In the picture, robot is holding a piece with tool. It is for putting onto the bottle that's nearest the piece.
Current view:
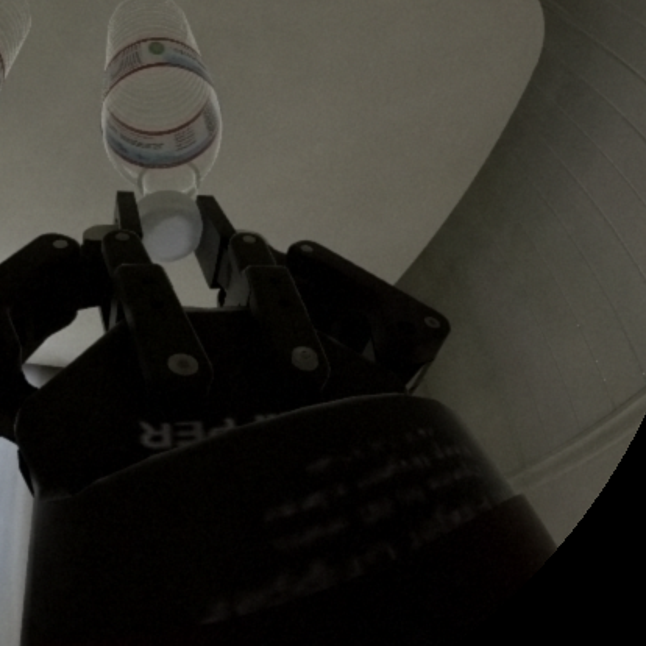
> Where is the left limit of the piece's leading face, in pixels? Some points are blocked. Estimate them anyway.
(129, 225)
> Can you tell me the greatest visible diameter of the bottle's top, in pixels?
54 px
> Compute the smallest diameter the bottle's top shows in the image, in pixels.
38 px
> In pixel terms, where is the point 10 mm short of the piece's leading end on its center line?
(167, 234)
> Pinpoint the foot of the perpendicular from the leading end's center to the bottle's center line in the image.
(173, 217)
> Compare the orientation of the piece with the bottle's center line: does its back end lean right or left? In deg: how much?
Right, 4°
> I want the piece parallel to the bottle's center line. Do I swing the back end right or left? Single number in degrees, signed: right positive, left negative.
-4
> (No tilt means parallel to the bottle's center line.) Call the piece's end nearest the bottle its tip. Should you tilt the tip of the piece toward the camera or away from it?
toward
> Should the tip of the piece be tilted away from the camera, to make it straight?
No
